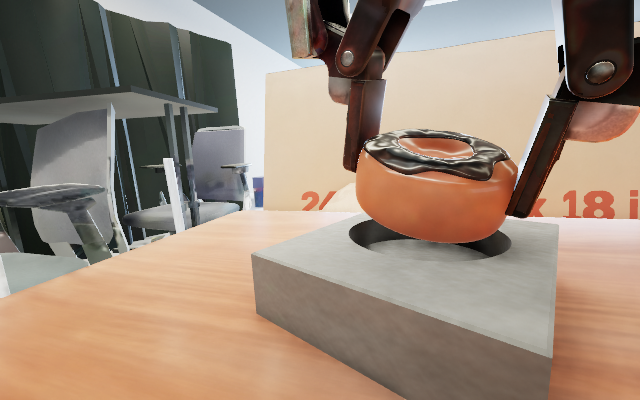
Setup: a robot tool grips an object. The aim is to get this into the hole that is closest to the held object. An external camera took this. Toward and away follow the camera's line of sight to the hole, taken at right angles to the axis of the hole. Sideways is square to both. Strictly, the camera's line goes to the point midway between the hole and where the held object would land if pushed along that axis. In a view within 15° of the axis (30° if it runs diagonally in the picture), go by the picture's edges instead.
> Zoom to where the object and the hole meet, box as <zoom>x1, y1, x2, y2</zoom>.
<zoom>270, 0, 610, 340</zoom>
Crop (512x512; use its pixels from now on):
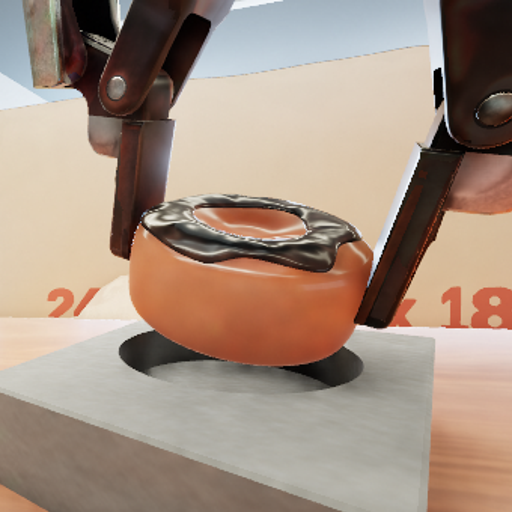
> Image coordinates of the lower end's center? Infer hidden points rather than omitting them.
(230,306)
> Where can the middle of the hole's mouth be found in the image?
(229,350)
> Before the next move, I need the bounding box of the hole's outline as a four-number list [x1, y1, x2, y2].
[118, 324, 362, 393]
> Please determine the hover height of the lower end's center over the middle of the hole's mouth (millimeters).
13.1 mm
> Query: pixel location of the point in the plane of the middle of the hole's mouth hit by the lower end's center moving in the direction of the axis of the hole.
(229,350)
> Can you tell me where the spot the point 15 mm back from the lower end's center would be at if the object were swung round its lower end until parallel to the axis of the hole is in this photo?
(231,254)
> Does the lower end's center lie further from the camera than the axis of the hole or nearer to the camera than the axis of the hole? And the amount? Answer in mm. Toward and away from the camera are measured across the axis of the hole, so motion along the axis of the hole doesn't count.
Further, 0.1 mm
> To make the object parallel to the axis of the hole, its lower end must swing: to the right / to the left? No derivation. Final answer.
Right
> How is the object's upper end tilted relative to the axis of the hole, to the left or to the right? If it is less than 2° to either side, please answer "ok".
Right
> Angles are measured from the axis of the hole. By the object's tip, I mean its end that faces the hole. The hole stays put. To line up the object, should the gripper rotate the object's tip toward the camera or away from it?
Rotate the tip 17° toward the camera.
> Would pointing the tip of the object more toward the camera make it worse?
No
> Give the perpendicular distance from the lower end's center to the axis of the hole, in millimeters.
0.2 mm
